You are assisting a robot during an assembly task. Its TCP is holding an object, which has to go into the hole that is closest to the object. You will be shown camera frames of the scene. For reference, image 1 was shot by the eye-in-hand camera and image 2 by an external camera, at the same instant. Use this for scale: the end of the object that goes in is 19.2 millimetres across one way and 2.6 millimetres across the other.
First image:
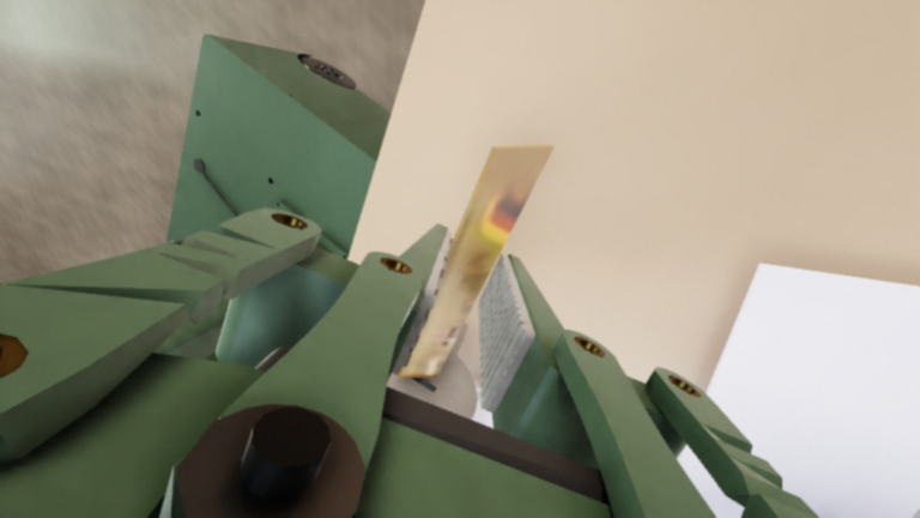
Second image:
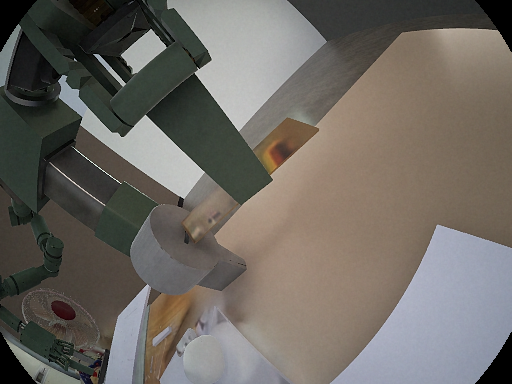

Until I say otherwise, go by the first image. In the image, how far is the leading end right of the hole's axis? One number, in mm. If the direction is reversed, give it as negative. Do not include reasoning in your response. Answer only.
0

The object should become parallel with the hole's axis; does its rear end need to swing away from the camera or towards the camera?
towards

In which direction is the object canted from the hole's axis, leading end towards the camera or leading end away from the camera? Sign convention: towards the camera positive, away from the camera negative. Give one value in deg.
+5.8

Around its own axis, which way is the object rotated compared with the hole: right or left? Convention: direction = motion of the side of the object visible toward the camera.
right

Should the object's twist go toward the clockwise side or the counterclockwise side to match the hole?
clockwise

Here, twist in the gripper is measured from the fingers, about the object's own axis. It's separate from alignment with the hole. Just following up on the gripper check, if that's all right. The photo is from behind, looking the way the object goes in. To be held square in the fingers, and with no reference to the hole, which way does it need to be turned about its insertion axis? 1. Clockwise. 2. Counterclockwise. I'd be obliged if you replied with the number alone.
1

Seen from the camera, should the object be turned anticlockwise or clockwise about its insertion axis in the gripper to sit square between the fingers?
Clockwise
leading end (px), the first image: (416,376)
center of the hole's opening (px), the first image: (416,377)
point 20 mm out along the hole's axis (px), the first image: (431,346)
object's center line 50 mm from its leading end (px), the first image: (459,283)
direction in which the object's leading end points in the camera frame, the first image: [-0.38, 0.85, 0.36]
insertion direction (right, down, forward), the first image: [-0.38, 0.80, 0.46]
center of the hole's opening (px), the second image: (187,234)
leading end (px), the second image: (187,233)
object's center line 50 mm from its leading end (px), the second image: (237,184)
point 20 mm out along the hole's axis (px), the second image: (203,215)
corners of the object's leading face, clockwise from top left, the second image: (180,222), (182,223), (195,244), (193,244)
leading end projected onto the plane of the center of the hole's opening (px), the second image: (187,233)
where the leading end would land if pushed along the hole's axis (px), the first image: (415,377)

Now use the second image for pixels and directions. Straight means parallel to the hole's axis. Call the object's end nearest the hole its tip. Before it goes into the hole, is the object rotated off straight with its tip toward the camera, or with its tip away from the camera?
It's rotated with its tip toward the camera.

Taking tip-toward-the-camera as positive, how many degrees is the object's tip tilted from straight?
3.7 degrees
